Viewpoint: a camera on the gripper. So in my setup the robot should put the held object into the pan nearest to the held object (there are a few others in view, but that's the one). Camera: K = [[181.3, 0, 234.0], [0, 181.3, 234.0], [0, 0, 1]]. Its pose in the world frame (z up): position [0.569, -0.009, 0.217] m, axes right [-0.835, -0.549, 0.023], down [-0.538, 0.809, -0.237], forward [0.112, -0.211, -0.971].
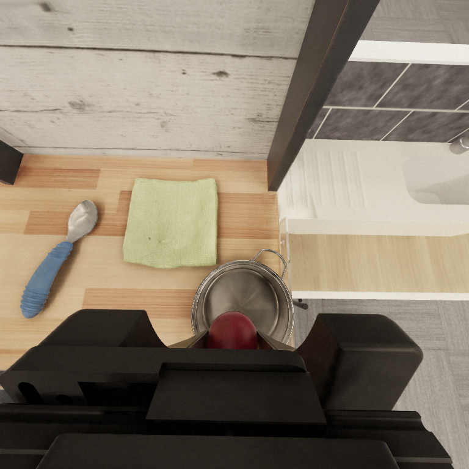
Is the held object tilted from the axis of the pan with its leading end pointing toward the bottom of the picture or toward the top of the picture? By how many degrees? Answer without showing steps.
14.2° up
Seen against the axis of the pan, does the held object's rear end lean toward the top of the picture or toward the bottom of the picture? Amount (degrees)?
14.2° down
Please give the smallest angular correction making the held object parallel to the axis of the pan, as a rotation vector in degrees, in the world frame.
[13, 7, 0]
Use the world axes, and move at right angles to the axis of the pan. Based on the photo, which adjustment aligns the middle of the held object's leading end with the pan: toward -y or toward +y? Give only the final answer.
-y
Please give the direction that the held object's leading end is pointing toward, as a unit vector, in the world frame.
[0.12, -0.22, -0.97]
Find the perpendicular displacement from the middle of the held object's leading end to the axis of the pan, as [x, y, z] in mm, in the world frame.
[0.4, -19.6, 0.0]
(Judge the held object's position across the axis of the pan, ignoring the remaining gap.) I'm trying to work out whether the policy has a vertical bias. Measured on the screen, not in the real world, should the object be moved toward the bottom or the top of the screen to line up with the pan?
Top
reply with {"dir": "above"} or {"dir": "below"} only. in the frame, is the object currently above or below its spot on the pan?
{"dir": "below"}
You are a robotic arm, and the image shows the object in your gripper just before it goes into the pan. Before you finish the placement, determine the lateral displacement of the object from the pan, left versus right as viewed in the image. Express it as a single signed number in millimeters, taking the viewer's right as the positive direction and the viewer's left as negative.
-10.4 mm
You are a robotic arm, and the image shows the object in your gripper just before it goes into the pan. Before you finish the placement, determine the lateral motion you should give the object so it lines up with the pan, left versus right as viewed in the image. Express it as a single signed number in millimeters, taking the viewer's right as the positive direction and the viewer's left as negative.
+10.4 mm
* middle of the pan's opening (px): (243, 312)
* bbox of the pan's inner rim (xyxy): [192, 261, 292, 369]
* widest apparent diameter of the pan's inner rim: 109 px
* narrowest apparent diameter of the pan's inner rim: 100 px
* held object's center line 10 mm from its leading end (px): (232, 342)
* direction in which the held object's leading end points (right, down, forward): [0.00, -0.01, 1.00]
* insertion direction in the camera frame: [-0.02, 0.24, 0.97]
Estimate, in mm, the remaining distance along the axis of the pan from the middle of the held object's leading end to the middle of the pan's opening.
Can't tell exactly when looking along the axis: about 8 to 27 mm. A look from the side would settle it.
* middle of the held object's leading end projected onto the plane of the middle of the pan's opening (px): (232, 331)
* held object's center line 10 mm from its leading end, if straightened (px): (232, 339)
